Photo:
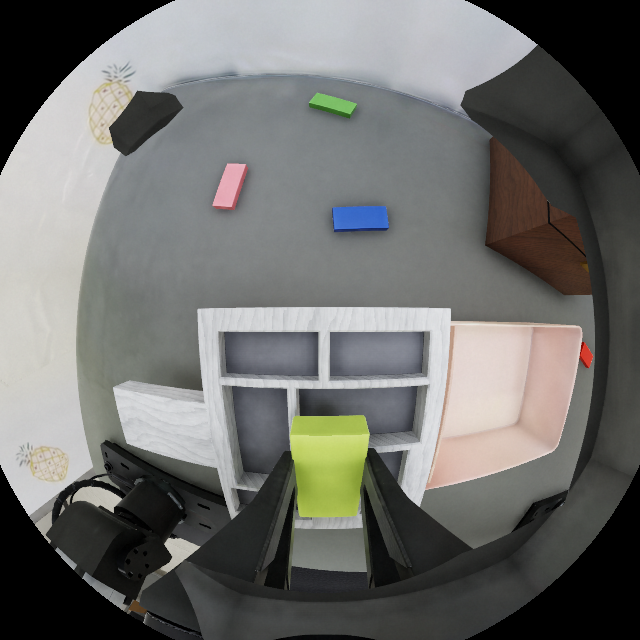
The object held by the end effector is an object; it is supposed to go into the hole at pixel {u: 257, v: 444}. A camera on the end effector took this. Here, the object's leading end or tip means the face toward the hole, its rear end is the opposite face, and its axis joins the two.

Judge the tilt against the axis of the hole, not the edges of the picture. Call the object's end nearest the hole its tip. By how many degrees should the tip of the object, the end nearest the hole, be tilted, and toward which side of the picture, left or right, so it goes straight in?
2° to the right
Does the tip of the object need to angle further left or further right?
Further right
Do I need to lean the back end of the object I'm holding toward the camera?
Yes.
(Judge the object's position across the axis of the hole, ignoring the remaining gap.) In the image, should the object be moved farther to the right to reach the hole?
No
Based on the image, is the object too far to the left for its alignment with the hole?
No
